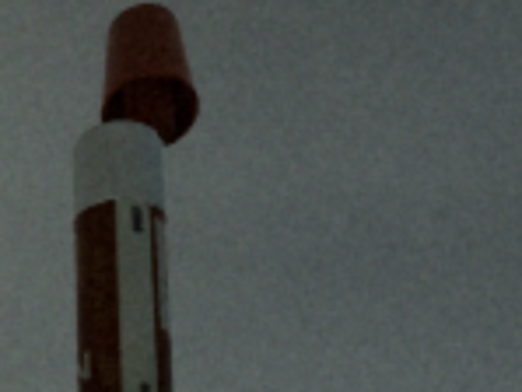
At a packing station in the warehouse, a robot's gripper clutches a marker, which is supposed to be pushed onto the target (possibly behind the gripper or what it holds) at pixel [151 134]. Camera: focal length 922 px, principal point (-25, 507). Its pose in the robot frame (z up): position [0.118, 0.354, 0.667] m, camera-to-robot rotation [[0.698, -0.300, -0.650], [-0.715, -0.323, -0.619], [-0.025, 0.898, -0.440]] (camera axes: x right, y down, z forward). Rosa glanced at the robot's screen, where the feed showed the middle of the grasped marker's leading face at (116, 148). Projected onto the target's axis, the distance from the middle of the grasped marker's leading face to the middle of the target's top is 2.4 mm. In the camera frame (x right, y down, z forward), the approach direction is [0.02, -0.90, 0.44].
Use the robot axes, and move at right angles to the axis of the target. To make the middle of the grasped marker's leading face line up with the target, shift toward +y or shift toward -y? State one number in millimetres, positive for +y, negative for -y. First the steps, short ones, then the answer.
Move to the right ≈ 6.8 mm, along [0.83, -0.56, 0.00]
Move further from the camera ≈ -0.1 mm, along [-0.56, -0.83, 0.00]
y: 6.8 × -0.56 + -0.1 × -0.83 = -3.7 mm
So: -3.7
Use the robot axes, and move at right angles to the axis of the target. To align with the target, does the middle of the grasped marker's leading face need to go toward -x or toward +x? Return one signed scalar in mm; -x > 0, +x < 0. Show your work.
Move to the right ≈ 6.8 mm, along [0.83, -0.56, 0.00]
Move further from the camera ≈ -0.1 mm, along [-0.56, -0.83, 0.00]
x: 6.8 × 0.83 + -0.1 × -0.56 = 5.7 mm
So: -5.7
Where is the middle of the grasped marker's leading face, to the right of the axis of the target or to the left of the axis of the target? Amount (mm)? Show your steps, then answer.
Leading end at (116, 148), target at (151, 134)
Gap along the axis ≈ 2.4 mm
Pushed straight on, it lands at (116, 139)
Its miss has a component of 35.7 px to the left
Scale that way ≈ 5.27 px/mm
Offset = 35.7 / 5.27 = 6.8 mm
So: Left, 6.8 mm
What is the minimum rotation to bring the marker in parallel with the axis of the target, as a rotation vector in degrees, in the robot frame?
[-8, 7, 0]
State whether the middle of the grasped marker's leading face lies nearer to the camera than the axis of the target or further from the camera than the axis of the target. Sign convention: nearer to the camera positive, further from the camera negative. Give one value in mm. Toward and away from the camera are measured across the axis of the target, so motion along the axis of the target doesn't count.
-0.1
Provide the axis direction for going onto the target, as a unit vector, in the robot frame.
[0.00, 0.00, -1.00]
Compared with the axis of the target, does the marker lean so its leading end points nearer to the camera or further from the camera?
Nearer
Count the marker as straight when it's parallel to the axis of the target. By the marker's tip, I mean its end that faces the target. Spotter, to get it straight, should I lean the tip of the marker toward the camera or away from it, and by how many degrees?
Away from the camera, 11°
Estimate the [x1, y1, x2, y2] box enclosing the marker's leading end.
[70, 118, 163, 176]
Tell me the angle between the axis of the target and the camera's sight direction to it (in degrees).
42°
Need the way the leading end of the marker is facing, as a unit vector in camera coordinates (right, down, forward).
[0.01, -0.96, 0.26]
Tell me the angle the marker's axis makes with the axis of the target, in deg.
11°
